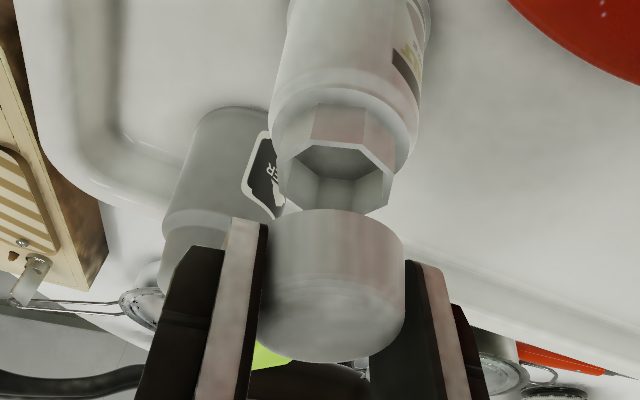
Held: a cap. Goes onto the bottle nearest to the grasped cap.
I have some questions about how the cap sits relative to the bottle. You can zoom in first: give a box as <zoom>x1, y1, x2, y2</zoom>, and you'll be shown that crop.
<zoom>140, 80, 460, 400</zoom>
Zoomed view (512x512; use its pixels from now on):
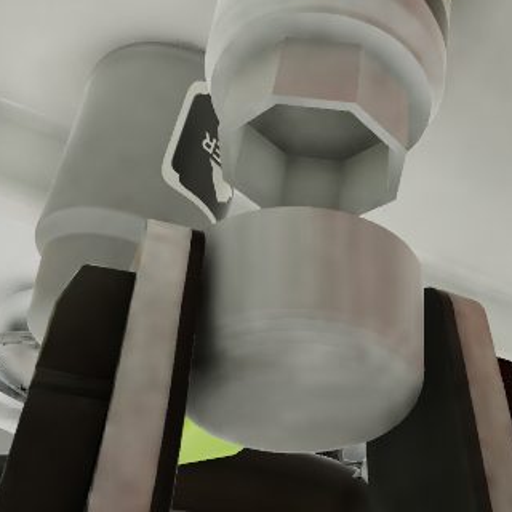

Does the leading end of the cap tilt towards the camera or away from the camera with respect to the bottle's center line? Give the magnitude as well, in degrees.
4.8 degrees away

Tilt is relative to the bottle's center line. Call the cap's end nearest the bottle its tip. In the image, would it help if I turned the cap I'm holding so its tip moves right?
Yes

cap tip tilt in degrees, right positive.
-6.7

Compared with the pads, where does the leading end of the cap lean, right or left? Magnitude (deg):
0.1 degrees left

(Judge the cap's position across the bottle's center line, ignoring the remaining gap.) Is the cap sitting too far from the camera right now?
Yes

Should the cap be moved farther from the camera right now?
No
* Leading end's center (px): (295, 291)
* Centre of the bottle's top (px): (309, 166)
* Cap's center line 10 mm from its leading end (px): (295, 362)
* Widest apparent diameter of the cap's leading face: 255 px
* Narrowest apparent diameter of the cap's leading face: 148 px
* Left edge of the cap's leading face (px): (168, 284)
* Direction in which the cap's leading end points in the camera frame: [0.01, -0.73, 0.69]
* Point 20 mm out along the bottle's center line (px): (289, 294)
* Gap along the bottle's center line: 15.8 mm
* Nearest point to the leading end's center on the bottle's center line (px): (294, 264)
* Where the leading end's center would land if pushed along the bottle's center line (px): (309, 194)
